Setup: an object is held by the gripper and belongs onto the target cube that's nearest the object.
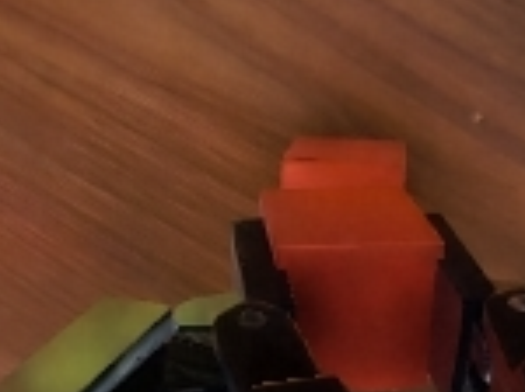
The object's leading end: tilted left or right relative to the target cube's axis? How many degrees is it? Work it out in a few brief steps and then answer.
Leading end at (328, 254)
30 mm back along its center line: (357, 320)
If it were straight, that would be at (311, 304)
The difference has a component of 49.1 px right
At about 5.79 px/mm, that's 49.1 / 5.79 = 8.5 mm
Its rear end leans asin(8.5 / 30) = 16° that way, so its leading end points left
So: Left, 16°
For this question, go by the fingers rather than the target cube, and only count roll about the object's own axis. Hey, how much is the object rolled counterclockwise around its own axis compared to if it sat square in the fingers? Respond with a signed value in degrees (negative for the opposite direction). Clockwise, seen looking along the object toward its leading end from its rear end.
-1
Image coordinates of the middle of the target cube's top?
(341, 222)
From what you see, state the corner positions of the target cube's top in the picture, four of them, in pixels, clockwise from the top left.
(281, 157), (405, 162), (398, 286), (278, 279)
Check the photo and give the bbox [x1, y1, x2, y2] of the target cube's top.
[278, 157, 405, 286]
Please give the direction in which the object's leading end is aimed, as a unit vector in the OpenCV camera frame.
[0.01, -0.29, 0.96]
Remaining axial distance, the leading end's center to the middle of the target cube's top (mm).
Unclear at this size: about 16 to 38 mm. A closer look would help.
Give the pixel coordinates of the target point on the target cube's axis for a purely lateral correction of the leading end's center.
(329, 257)
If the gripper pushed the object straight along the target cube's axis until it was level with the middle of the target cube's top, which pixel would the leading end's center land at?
(339, 219)
